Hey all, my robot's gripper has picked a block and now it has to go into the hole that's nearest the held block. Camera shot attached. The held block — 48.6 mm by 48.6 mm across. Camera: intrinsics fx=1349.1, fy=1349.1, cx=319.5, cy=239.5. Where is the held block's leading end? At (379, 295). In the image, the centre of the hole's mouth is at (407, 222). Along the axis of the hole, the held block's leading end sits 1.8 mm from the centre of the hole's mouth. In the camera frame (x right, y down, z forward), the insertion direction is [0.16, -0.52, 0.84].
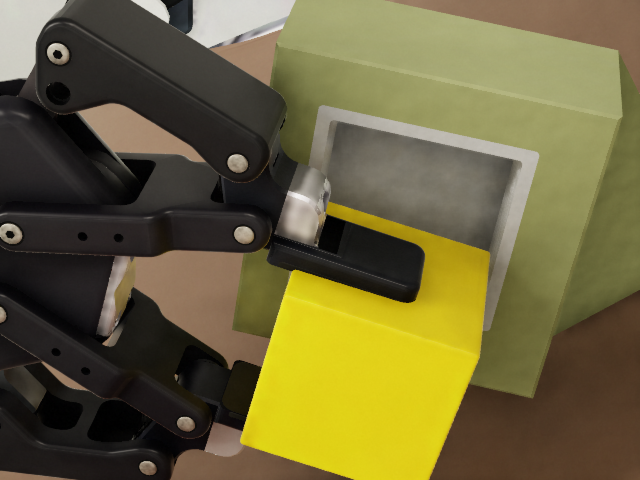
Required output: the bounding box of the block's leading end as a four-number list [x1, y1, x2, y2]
[274, 196, 491, 388]
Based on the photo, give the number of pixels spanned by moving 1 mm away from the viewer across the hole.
3.2
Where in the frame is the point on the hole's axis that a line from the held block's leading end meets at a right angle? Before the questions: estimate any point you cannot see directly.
(406, 226)
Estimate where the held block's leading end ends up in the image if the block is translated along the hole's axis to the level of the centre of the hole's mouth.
(379, 291)
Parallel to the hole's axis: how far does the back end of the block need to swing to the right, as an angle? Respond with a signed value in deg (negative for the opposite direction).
0
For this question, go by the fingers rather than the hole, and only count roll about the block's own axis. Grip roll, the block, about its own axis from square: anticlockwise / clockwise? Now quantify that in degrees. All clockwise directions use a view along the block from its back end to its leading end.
1° anticlockwise
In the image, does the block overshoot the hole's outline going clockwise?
Yes.
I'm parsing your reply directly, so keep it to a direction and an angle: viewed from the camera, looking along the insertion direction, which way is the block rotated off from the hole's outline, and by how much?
clockwise 6°
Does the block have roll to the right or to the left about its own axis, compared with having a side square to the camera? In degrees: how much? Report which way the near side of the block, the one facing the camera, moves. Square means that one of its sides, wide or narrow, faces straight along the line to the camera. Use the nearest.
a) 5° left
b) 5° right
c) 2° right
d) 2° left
b
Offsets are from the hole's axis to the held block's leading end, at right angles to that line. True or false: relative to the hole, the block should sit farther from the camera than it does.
False
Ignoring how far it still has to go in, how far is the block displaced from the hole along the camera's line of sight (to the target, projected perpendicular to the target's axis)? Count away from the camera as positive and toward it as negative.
+23.8 mm
